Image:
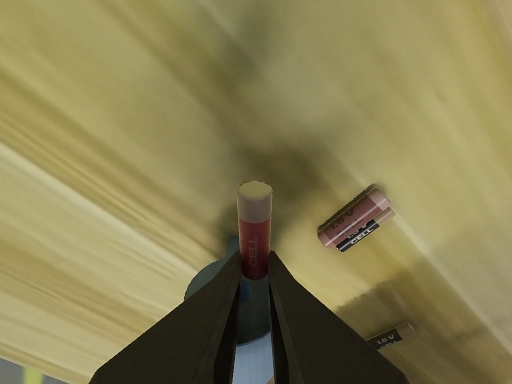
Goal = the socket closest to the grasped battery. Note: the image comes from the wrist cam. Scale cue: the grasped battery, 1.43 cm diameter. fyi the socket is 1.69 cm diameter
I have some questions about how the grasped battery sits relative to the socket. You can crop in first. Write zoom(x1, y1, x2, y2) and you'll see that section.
zoom(180, 170, 360, 350)
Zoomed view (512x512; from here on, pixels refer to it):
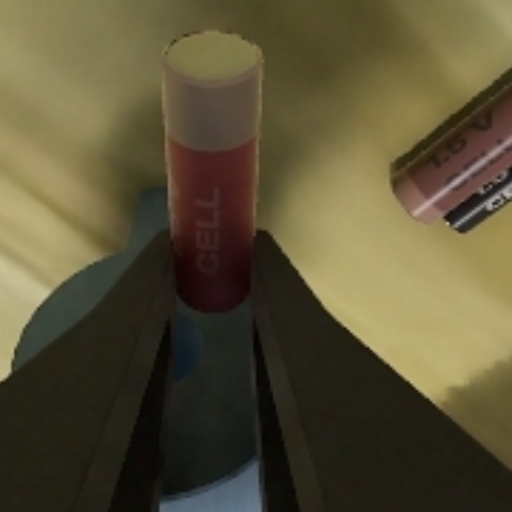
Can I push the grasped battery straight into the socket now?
No. Tilt the grasped battery's rear end 6 degrees to the far side, pivoting on its leading end. Move the grasped battery 10.5 mm left and 1.5 mm to the near side. Then guide it straight in.
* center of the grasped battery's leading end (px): [213, 285]
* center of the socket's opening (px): [159, 345]
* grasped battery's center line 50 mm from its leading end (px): [211, 56]
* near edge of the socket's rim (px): [158, 386]
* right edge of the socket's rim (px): [203, 343]
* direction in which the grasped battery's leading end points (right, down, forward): [0.00, 0.84, 0.54]
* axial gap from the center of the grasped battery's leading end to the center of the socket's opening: 13.4 mm
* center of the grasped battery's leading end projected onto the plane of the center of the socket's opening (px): [213, 335]
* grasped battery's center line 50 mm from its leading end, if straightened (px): [211, 38]
